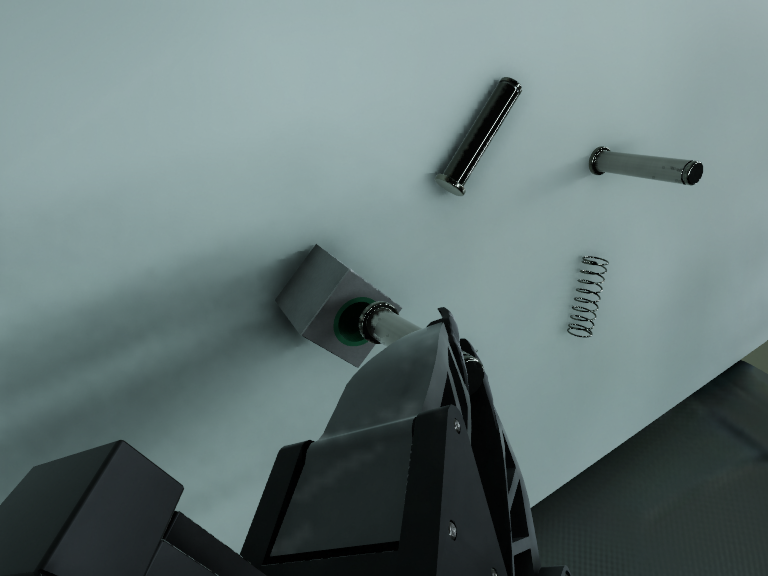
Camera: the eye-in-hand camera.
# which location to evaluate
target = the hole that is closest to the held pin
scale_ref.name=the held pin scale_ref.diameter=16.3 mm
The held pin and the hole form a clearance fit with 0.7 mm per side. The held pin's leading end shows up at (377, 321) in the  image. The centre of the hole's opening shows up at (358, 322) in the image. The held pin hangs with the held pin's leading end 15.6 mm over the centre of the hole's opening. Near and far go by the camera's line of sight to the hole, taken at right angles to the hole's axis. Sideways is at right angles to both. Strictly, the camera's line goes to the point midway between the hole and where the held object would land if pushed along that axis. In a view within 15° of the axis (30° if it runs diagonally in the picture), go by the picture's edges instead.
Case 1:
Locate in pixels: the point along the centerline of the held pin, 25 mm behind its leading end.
(409, 341)

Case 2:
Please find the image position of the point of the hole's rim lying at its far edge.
(371, 333)

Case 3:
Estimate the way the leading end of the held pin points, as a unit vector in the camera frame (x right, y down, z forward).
[-0.44, -0.21, 0.88]

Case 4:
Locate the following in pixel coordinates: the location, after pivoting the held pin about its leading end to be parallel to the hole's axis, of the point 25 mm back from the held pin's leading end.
(410, 350)

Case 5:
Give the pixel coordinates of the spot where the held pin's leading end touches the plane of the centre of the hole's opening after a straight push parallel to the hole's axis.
(361, 306)

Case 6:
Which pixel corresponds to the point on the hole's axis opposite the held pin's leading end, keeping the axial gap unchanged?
(374, 337)

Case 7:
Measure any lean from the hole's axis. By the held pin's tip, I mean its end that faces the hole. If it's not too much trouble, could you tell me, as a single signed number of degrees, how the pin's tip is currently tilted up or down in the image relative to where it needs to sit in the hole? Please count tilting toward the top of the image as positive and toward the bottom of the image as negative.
-5°

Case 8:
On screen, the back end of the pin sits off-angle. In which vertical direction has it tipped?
Up

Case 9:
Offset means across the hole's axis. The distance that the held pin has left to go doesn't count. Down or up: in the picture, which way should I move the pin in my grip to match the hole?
down

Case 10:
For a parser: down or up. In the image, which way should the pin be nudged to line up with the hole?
down

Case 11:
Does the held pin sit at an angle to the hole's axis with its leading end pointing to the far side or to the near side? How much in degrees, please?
6° to the far side

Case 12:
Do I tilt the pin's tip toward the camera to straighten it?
Yes.
